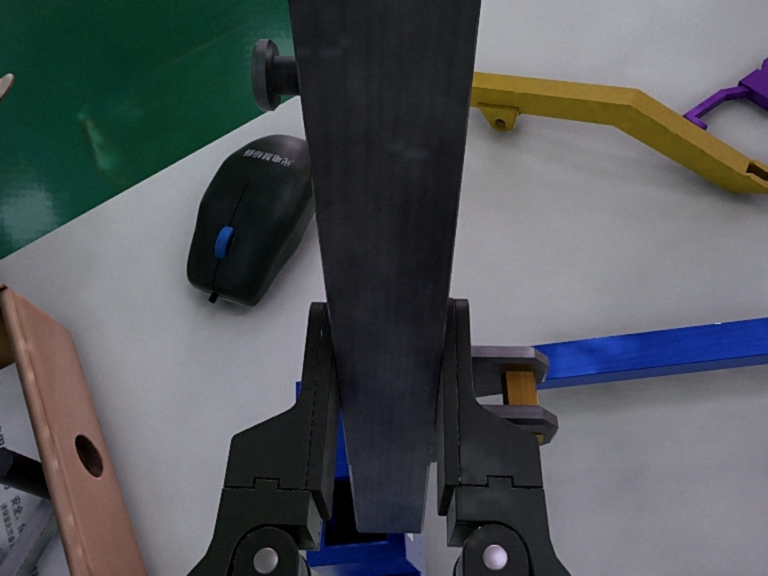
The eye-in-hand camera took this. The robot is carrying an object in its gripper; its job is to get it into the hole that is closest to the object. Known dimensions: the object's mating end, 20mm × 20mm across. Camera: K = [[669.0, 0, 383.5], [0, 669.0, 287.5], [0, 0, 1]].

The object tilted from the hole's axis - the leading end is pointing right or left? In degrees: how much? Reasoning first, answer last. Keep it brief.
Leading end at (390, 501)
50 mm back along its center line: (389, 428)
If it were straight, that would be at (360, 461)
The difference has a component of 28.5 px right
At about 3.98 px/mm, that's 28.5 / 3.98 = 7.2 mm
Its rear end leans asin(7.2 / 50) = 8° that way, so its leading end points left
Answer: 8° left

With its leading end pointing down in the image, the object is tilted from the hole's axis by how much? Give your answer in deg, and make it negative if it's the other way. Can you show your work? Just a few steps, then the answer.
Leading end at (390, 501)
50 mm back along its center line: (389, 428)
If it were straight, that would be at (360, 461)
The difference has a component of 33.0 px up in the image
At about 4.0 px/mm, that's 33.0 / 4.0 = 8.2 mm
Its rear end leans asin(8.2 / 50) = 9° that way, so its leading end points down in the image
Answer: 9

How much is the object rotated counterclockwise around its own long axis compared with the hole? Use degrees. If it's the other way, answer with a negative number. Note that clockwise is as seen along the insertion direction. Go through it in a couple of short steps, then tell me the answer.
Across its leading end, its midline runs from (358, 500) to (422, 501)
Matched to the hole, that would run from (358, 502) to (422, 499)
So it's rolled about 4° clockwise
Answer: -4
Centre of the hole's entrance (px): (353, 510)
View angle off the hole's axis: 15°
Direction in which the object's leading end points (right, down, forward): [0.01, 0.62, 0.79]
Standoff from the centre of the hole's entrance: 9.9 mm
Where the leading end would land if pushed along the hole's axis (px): (394, 507)
